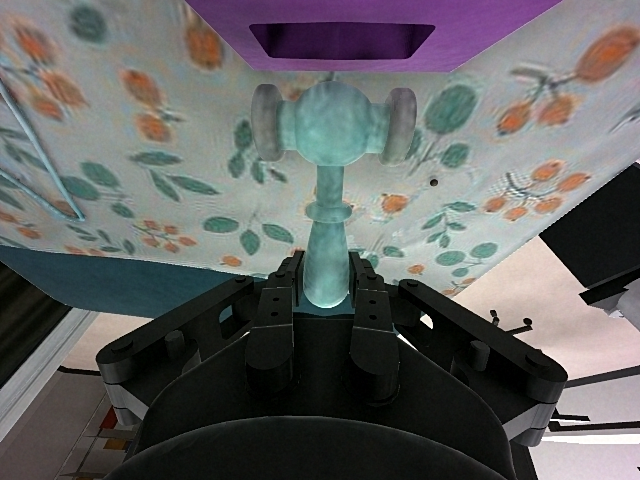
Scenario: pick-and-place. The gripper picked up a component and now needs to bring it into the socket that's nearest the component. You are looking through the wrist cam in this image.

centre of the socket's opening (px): (339, 44)
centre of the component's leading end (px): (334, 82)
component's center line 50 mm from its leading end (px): (329, 191)
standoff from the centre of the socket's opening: 15 mm
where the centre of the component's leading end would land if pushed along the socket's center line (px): (335, 40)
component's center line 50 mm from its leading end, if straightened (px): (329, 191)

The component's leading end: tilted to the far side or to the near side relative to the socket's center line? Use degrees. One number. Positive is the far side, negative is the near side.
-1

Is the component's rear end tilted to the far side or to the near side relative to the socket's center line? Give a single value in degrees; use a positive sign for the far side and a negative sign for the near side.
1

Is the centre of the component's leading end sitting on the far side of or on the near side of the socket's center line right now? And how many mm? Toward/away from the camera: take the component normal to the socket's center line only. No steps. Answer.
near side, 4 mm

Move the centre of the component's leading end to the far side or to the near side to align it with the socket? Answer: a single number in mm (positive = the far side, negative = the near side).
4

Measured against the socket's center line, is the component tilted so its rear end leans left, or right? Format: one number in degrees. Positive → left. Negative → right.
0
